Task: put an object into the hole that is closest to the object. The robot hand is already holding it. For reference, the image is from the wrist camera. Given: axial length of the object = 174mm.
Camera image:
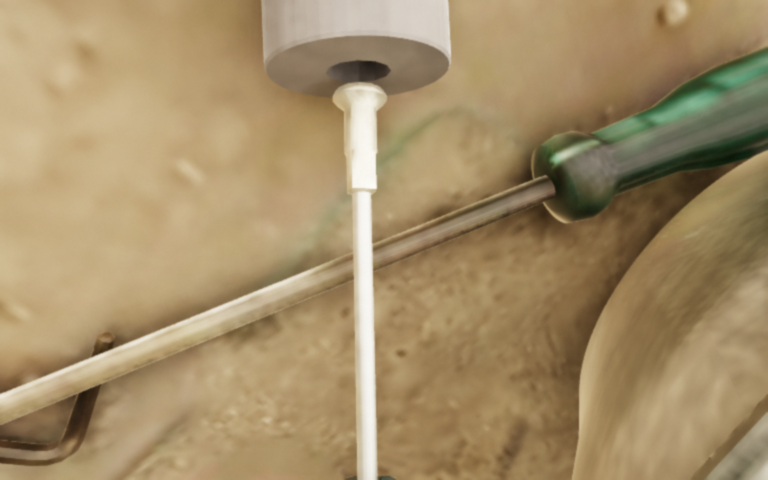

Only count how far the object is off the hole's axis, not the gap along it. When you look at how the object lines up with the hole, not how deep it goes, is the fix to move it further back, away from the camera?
No
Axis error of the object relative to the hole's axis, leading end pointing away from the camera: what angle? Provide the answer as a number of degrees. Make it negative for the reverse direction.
6
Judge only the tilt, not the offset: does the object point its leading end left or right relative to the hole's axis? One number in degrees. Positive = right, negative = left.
1
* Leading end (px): (359, 87)
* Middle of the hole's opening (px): (358, 71)
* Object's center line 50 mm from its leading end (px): (365, 387)
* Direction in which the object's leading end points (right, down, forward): [-0.03, -0.99, 0.15]
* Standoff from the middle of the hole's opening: 1.3 mm
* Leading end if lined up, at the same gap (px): (358, 80)
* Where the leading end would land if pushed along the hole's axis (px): (359, 80)
